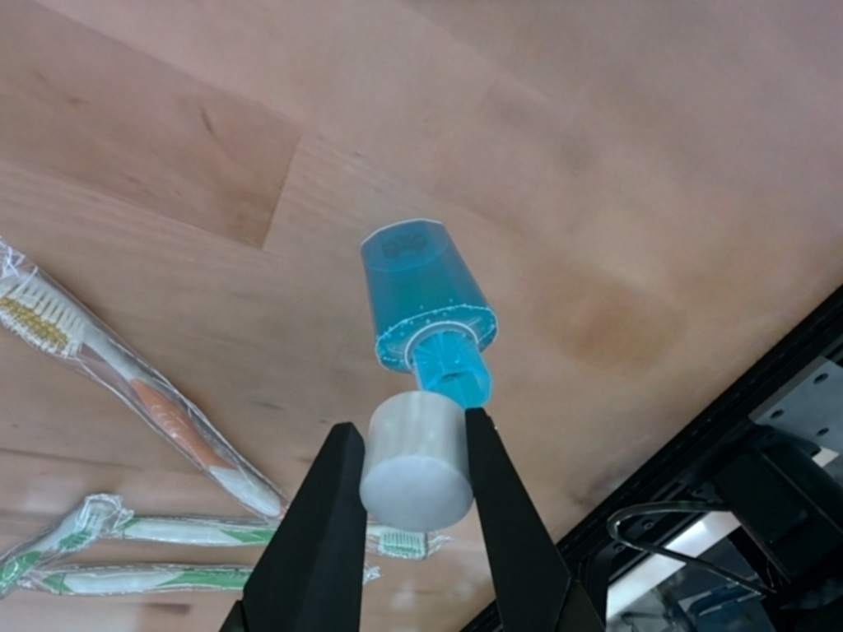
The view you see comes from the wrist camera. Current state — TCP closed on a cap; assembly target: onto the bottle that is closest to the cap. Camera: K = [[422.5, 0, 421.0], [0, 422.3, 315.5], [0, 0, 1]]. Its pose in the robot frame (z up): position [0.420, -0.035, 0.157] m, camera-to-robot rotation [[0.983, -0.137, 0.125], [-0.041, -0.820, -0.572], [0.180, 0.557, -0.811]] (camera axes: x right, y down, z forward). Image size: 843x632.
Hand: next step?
Swing the cap's rear end 11 deg to the right and 8 deg further from the camera, pivoting on its leading end. Shift the cap 10.6 mm to the right. Then guide it straight on.
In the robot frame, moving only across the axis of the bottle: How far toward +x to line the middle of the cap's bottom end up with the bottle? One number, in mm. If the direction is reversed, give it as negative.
10.4
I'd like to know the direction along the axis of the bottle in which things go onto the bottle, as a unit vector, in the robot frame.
[0.00, 0.00, -1.00]
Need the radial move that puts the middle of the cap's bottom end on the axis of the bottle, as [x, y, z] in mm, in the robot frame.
[10.4, 2.0, 0.0]
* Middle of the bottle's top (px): [457, 393]
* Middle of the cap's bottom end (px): [420, 429]
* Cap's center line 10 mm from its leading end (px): [418, 464]
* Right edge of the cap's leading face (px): [470, 422]
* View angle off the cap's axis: 44 deg
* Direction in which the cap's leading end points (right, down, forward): [0.04, -0.49, 0.87]
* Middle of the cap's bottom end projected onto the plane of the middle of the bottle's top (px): [415, 406]
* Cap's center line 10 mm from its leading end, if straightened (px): [429, 466]
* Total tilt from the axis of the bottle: 14 deg
